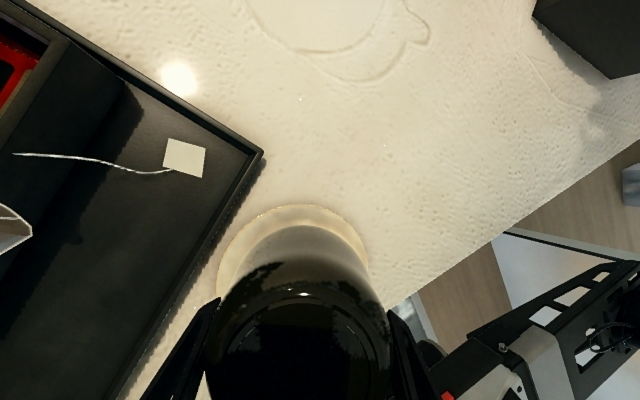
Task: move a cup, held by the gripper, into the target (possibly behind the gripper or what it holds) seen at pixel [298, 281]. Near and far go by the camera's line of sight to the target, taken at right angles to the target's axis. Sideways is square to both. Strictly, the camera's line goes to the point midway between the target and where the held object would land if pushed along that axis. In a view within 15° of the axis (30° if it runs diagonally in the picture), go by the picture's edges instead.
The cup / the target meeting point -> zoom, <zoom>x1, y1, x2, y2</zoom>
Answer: <zoom>160, 100, 460, 400</zoom>
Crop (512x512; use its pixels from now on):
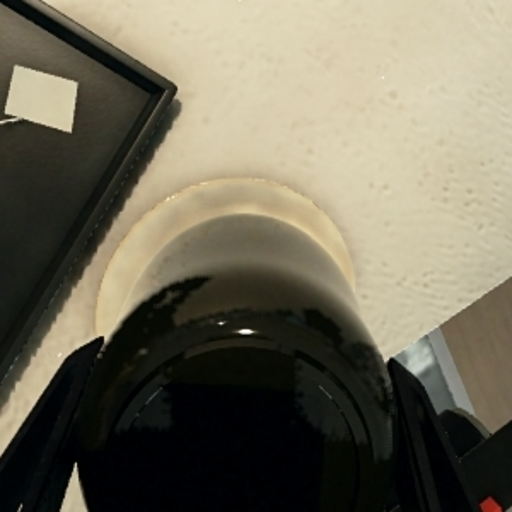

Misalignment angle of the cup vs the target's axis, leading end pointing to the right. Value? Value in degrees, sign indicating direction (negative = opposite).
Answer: +10

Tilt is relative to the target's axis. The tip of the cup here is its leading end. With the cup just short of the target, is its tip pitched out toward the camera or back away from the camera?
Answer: Back away from the camera

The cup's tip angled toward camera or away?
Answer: away

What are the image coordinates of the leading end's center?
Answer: [242, 320]

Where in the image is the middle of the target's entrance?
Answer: [236, 309]

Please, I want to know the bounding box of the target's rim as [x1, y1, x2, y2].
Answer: [105, 187, 348, 426]

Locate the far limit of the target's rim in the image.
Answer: [287, 403]

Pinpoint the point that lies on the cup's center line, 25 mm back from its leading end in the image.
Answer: [242, 345]

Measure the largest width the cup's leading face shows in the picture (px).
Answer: 218

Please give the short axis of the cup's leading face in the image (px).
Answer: 212

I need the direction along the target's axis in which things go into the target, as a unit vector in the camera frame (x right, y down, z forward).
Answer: [-0.29, -0.11, 0.95]

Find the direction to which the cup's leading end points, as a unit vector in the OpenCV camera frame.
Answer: [-0.06, -0.03, 1.00]

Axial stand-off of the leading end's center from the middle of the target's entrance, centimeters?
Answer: 1.43 cm

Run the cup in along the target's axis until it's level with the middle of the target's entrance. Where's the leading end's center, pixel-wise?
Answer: [235, 306]

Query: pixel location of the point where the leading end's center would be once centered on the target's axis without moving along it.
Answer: [243, 323]
